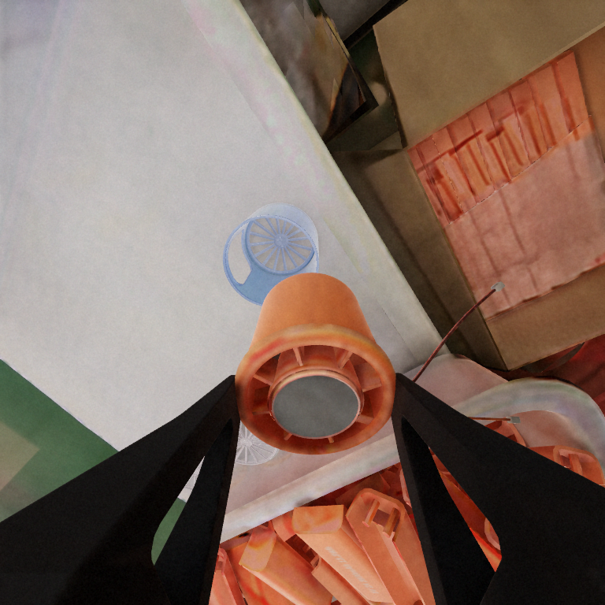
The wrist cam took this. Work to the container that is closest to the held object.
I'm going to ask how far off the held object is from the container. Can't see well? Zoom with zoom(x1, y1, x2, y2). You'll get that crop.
zoom(130, 180, 440, 490)
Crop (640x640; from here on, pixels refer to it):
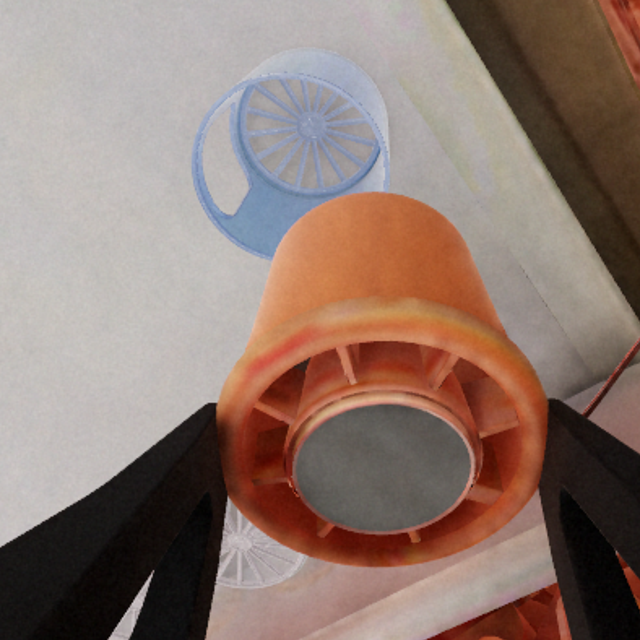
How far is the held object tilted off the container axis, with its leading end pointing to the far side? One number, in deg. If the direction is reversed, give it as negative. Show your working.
Leading end at x=372, y=285
50 mm back along its center line: x=381, y=432
If it were straight, that would be at x=364, y=421
The difference has a component of 7.8 px to the far side
At about 4.57 px/mm, that's 7.8 / 4.57 = 1.7 mm
Its back end leans asin(1.7 / 50) = 2° that way, so its leading end points to the near side
=> -2
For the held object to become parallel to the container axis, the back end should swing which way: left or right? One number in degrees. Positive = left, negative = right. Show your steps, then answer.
Leading end at x=372, y=285
50 mm back along its center line: x=381, y=432
If it were straight, that would be at x=364, y=421
The difference has a component of 19.7 px right
At about 5.71 px/mm, that's 19.7 / 5.71 = 3.5 mm
Its back end leans asin(3.5 / 50) = 4° that way, so its leading end points left
=> +4
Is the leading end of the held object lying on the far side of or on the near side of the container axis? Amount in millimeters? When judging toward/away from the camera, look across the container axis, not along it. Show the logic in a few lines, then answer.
Leading end at x=372, y=285, container at x=290, y=174
Gap along the axis ≈ 34.4 mm
Pushed straight in, it lands at x=375, y=229
Its miss has a component of 33.5 px to the far side
Scale that way ≈ 3.27 px/mm
Offset = 33.5 / 3.27 = 10.2 mm
=> far side, 10.2 mm
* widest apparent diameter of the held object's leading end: 204 px
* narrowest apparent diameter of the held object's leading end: 175 px
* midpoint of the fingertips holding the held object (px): x=381, y=429
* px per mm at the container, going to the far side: 3.4
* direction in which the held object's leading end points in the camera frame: [-0.01, -0.47, 0.88]
